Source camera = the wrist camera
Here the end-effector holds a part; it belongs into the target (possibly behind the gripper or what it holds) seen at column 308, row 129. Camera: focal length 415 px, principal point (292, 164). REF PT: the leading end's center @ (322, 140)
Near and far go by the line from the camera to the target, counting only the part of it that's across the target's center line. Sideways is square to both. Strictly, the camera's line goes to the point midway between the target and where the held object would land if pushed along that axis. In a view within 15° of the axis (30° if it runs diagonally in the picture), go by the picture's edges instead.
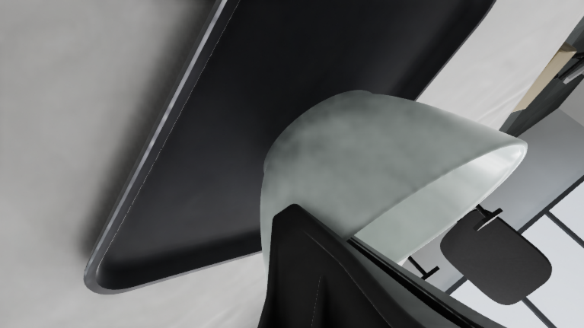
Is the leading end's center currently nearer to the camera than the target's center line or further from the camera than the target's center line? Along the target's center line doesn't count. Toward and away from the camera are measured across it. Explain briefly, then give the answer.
Leading end at (322, 140), target at (308, 129)
Gap along the axis ≈ 5.6 mm
Pushed straight in, it lands at (315, 132)
Its miss has a component of 6.8 px further from the camera
Scale that way ≈ 0.99 px/mm
Offset = 6.8 / 0.99 = 6.9 mm
So: Further
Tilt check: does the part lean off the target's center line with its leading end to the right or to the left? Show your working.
Leading end at (322, 140)
50 mm back along its center line: (387, 229)
If it were straight, that would be at (397, 221)
The difference has a component of 12.5 px to the left
At about 2.44 px/mm, that's 12.5 / 2.44 = 5.1 mm
Its back end leans asin(5.1 / 50) = 6° that way, so its leading end points to the right
So: Right
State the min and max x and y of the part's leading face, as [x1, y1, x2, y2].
[262, 89, 378, 183]
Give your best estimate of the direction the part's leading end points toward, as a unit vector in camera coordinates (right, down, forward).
[-0.50, -0.75, 0.43]
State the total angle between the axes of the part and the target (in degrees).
6°
